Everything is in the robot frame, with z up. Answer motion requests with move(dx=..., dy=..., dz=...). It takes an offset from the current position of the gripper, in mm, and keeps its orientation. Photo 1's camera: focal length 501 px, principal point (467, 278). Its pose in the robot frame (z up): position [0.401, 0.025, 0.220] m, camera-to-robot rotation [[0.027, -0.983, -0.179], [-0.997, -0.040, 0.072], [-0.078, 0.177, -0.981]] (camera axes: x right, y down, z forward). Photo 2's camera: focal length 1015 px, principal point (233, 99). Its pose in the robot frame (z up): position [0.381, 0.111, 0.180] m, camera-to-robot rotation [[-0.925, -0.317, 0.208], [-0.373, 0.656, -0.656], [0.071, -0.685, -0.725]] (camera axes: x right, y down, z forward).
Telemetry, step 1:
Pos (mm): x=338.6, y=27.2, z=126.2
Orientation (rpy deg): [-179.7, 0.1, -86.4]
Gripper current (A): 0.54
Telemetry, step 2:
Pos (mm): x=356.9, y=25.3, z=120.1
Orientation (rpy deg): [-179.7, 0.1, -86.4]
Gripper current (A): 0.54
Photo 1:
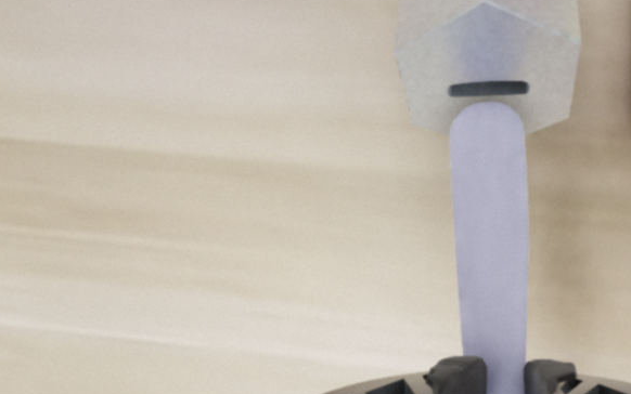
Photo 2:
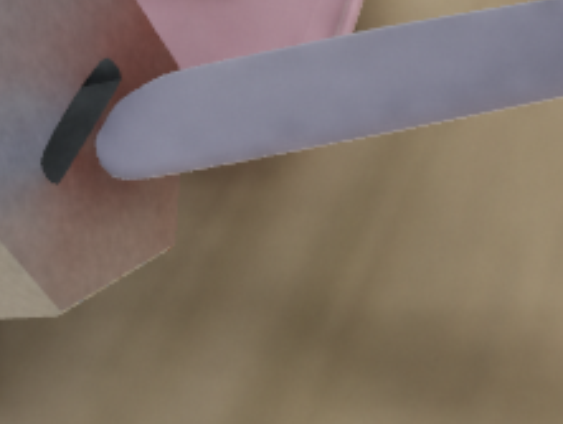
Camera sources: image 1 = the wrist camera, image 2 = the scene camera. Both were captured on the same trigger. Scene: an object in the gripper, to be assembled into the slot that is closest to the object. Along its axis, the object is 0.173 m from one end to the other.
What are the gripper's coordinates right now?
x=356.9, y=25.3, z=120.1

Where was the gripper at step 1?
x=338.6, y=27.2, z=126.2

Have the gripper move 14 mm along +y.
move(dx=0.0, dy=14.0, dz=0.0)

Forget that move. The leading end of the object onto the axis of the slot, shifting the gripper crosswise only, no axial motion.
move(dx=1.4, dy=-0.2, dz=2.1)
